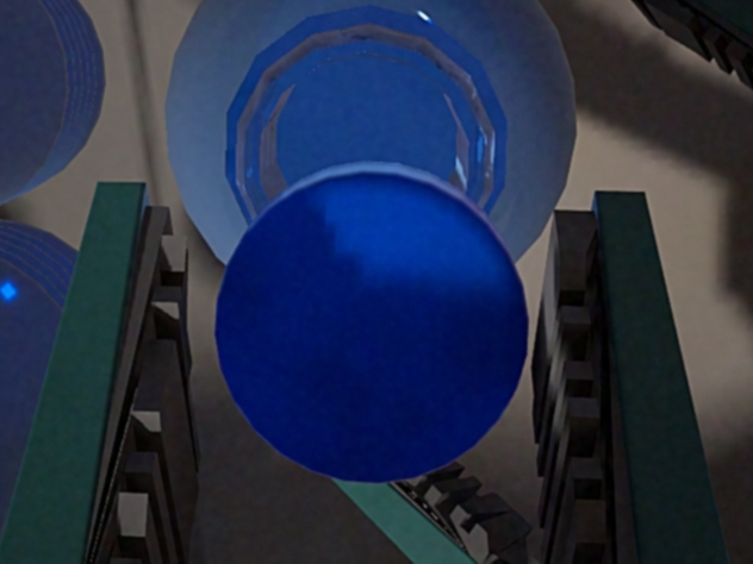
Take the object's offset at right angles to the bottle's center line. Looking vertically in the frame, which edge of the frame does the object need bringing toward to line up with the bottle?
The top edge

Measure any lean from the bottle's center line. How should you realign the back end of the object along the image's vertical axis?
Tilt it down

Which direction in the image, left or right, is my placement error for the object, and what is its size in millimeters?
Right, 0.9 mm

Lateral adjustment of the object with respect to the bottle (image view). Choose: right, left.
Left

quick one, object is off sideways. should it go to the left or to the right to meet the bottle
to the left
